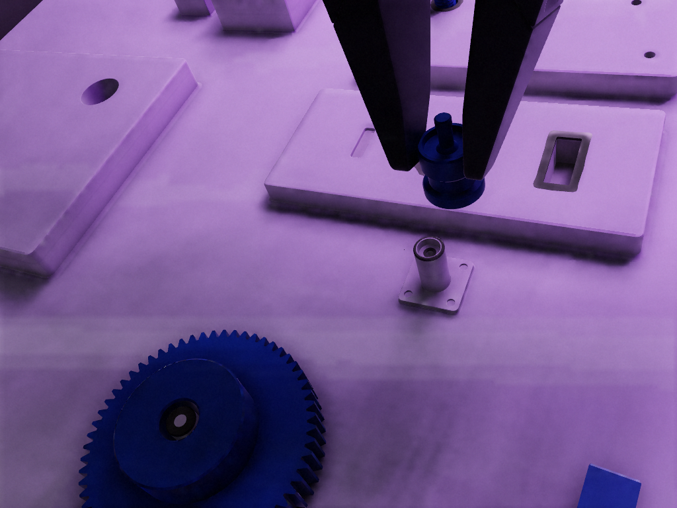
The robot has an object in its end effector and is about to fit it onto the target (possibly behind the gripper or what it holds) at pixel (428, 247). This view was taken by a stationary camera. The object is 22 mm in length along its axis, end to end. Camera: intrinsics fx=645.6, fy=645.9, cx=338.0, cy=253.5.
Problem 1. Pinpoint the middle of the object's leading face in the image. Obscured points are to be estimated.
(454, 188)
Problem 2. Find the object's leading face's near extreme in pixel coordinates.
(459, 210)
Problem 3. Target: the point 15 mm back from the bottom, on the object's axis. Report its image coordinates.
(446, 141)
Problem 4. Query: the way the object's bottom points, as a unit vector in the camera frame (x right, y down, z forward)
[0.25, 0.62, 0.74]
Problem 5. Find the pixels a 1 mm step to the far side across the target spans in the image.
2.9
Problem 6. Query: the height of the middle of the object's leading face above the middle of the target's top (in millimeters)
19.3 mm
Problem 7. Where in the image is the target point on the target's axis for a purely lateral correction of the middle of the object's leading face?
(417, 198)
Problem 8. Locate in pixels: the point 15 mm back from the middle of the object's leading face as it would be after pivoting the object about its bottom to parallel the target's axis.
(447, 142)
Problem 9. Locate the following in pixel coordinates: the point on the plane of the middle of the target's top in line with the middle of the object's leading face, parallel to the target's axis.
(462, 238)
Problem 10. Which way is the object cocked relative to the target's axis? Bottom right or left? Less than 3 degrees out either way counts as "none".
none
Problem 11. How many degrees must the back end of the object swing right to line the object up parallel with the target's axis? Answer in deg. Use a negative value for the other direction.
0.8
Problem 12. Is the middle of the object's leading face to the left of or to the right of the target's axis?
right
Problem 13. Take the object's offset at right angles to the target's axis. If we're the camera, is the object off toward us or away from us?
away from us
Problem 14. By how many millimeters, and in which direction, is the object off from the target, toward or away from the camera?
0.8 mm away from the camera
